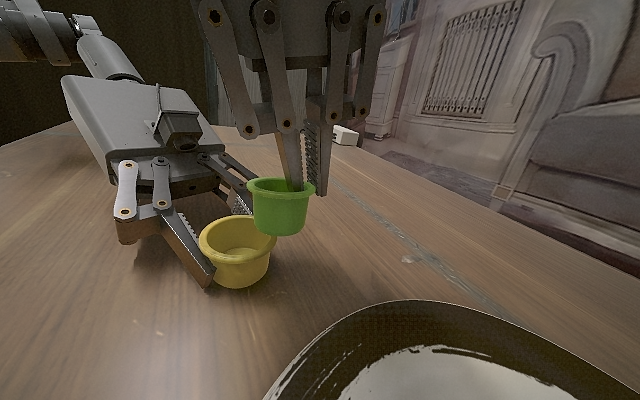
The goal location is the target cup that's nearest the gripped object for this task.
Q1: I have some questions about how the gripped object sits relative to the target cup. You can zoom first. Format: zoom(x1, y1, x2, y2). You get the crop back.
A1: zoom(150, 70, 360, 280)
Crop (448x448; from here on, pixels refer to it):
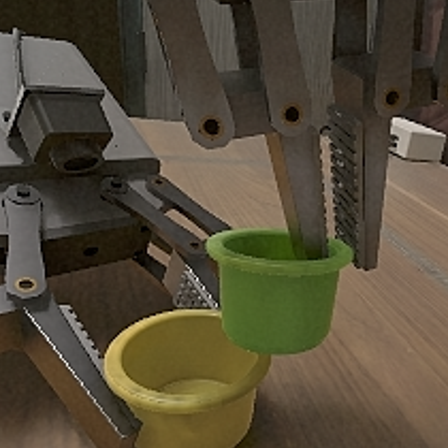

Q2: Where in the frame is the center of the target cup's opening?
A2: (193, 348)

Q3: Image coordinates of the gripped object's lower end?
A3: (277, 332)

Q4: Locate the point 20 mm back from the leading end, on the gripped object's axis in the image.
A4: (280, 281)

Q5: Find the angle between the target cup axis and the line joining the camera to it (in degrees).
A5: 53

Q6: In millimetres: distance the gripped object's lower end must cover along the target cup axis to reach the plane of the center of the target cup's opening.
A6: 4.6 mm

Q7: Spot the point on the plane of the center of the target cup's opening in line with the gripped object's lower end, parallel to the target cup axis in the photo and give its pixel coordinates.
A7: (276, 342)

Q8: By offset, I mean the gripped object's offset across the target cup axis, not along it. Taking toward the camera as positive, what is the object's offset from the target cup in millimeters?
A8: -4.4 mm

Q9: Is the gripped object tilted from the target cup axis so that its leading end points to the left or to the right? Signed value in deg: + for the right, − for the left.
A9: 1

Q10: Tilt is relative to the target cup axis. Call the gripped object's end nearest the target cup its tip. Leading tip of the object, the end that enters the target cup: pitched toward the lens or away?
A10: Toward the lens

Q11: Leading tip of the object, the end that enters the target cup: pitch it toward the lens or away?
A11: Away
